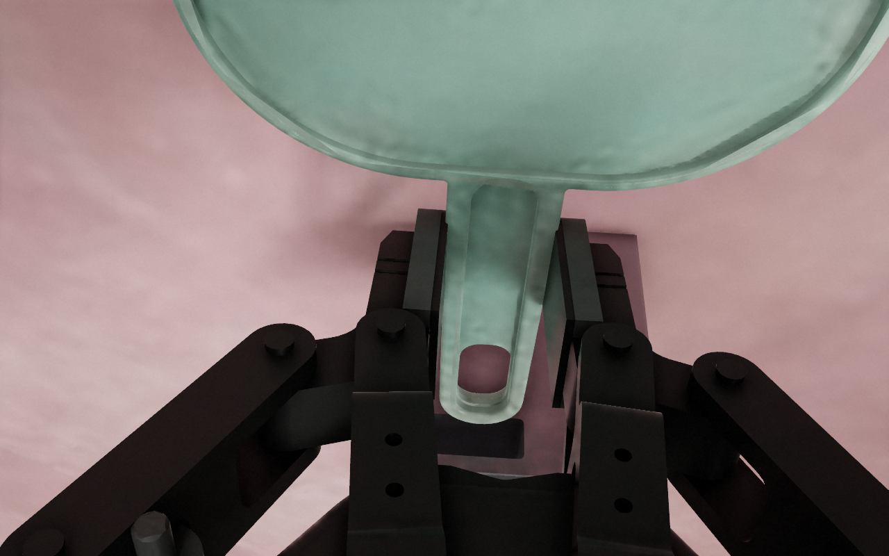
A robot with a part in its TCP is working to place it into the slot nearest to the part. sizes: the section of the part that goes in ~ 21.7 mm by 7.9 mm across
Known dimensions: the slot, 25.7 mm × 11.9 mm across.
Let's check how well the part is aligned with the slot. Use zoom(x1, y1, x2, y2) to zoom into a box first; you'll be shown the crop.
zoom(340, 190, 670, 520)
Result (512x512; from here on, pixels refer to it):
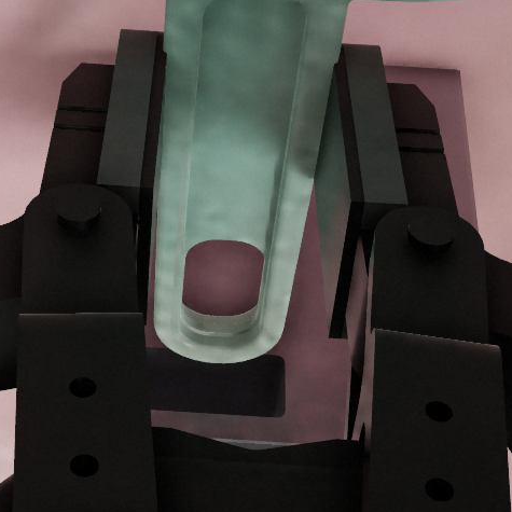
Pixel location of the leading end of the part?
(214, 347)
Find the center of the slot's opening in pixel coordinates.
(209, 381)
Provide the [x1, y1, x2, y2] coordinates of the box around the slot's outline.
[131, 346, 285, 418]
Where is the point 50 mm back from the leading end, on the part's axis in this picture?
(239, 135)
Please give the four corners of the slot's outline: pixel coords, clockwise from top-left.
(135, 346), (285, 355), (285, 418), (131, 408)
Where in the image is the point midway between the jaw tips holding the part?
(244, 120)
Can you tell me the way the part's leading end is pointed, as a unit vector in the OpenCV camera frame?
[-0.04, 0.72, 0.70]
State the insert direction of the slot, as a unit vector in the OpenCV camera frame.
[-0.03, 0.63, 0.78]
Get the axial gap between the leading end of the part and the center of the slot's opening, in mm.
3 mm
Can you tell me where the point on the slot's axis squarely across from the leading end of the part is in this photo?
(210, 371)
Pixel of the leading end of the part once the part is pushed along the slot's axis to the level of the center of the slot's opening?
(213, 357)
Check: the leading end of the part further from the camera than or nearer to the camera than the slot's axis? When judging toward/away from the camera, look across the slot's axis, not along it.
further
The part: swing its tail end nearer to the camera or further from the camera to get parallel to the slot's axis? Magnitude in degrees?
nearer, 7°
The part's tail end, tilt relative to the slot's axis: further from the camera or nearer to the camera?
further
